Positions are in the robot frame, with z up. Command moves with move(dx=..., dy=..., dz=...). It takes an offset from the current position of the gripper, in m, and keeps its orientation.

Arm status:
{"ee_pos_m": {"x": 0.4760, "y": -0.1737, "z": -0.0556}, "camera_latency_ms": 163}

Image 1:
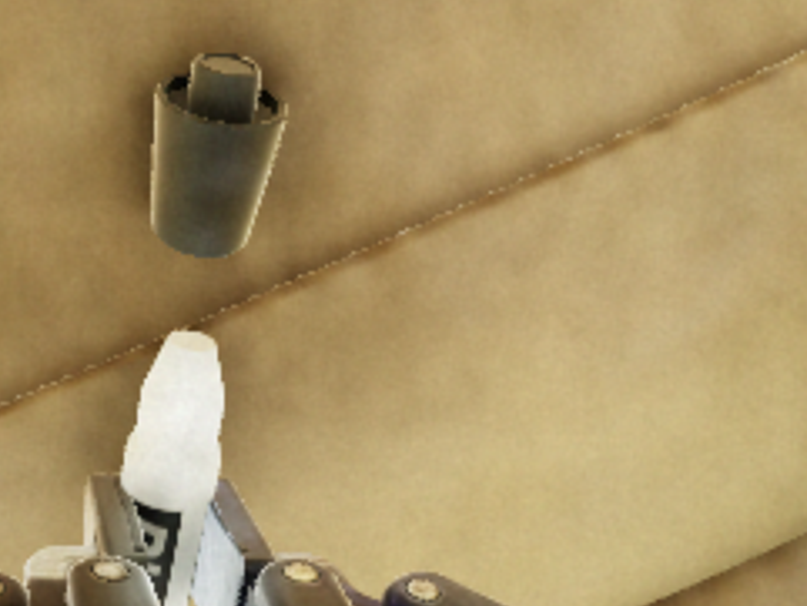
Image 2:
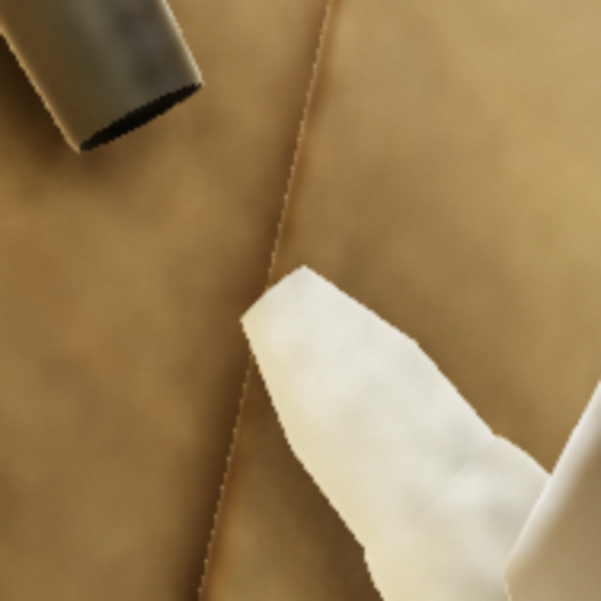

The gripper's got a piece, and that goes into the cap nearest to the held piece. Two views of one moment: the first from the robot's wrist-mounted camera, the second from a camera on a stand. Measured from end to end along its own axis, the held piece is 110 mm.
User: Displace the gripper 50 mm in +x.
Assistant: move(dx=0.0500, dy=0.0000, dz=0.0000)
